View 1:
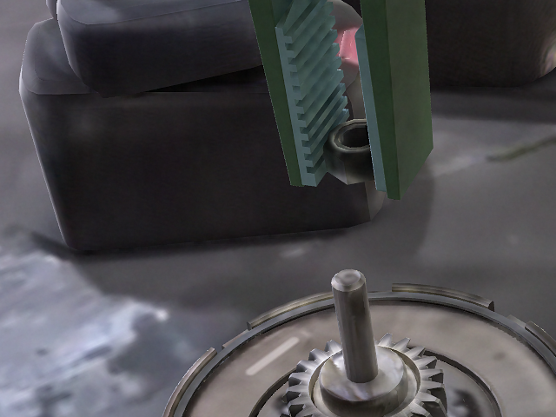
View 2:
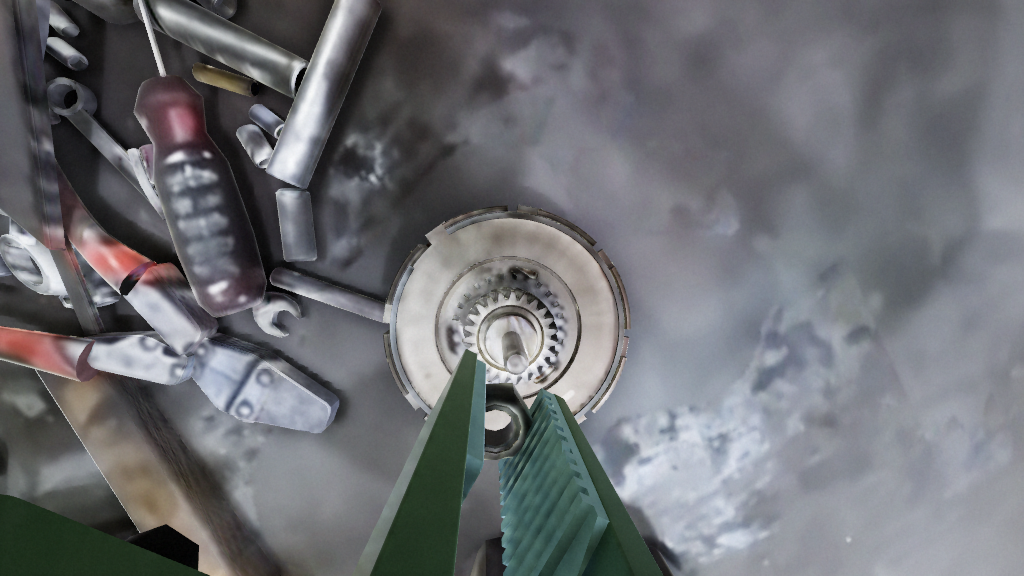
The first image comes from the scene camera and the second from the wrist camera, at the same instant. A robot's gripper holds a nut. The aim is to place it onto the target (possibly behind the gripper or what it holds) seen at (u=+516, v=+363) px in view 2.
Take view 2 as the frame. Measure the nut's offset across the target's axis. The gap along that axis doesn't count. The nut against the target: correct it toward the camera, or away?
toward the camera
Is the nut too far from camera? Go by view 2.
Yes
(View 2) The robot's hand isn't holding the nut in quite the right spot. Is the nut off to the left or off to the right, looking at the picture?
It's off to the left.
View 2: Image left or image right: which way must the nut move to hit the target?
Image right
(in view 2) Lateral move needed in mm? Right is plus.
8.4 mm
